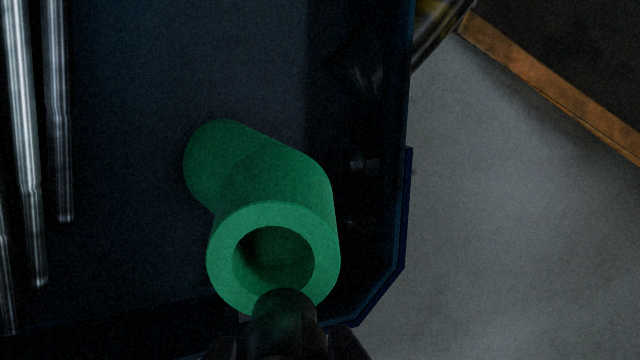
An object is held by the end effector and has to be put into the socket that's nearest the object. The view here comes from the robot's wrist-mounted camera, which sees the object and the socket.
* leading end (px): (284, 313)
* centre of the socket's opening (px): (273, 263)
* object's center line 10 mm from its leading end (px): (283, 344)
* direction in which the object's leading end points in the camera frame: [-0.03, -0.37, 0.93]
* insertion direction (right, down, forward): [-0.03, -0.38, 0.92]
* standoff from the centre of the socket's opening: 15 mm
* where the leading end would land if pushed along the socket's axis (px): (285, 273)
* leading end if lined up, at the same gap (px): (270, 302)

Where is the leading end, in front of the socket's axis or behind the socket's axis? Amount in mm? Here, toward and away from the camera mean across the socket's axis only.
behind, 2 mm
